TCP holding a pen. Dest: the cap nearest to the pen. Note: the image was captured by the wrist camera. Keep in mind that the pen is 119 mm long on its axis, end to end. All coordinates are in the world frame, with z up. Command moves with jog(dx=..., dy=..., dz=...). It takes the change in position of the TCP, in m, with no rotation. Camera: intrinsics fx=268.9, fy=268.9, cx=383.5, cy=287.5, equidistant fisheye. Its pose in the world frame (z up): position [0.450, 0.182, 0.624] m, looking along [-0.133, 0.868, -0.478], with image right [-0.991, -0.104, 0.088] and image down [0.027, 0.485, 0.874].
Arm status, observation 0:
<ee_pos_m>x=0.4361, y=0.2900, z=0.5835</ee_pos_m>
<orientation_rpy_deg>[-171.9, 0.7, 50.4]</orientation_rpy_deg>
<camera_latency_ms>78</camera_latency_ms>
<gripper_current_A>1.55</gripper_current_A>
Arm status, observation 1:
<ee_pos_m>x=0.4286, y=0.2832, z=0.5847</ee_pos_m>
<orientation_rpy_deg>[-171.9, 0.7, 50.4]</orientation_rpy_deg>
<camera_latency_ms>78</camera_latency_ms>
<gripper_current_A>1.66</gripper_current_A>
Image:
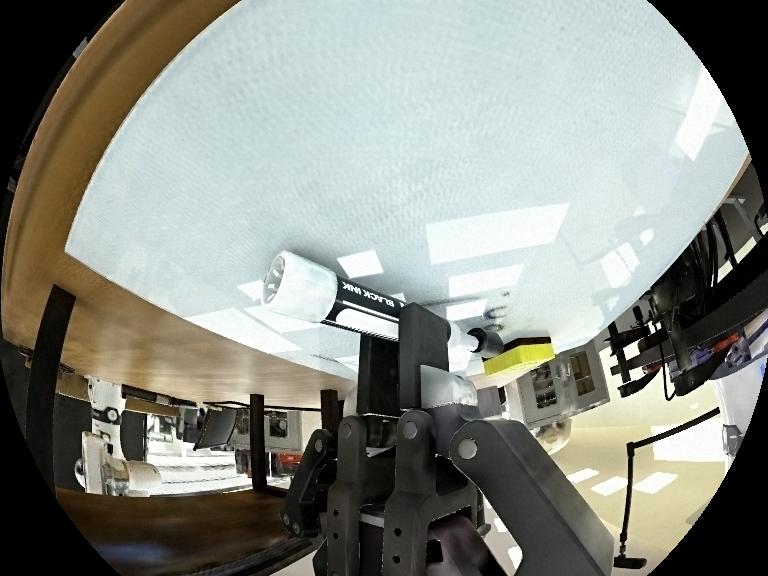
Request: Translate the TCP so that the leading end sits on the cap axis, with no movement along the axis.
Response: jog(dx=-0.0011, dy=-0.0013, dz=-0.0022)

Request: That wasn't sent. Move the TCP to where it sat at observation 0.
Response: jog(dx=0.0075, dy=0.0068, dz=-0.0012)
